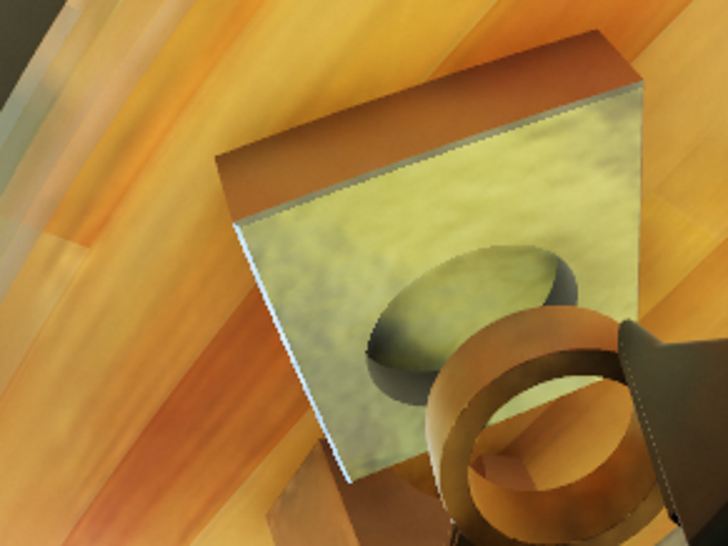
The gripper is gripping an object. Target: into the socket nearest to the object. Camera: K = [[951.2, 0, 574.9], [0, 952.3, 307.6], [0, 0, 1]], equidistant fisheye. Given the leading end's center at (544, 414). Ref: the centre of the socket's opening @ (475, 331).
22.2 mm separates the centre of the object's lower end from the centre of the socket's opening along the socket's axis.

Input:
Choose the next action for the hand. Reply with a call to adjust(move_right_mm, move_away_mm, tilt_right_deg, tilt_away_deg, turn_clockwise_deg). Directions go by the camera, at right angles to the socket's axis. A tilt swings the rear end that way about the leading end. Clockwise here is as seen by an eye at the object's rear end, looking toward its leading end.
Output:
adjust(-3.7, 0.4, 2, 25, 0)
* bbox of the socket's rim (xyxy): [366, 244, 577, 406]
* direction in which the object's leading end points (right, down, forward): [-0.27, -0.41, 0.87]
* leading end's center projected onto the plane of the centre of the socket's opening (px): (492, 320)
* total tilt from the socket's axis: 25.3°
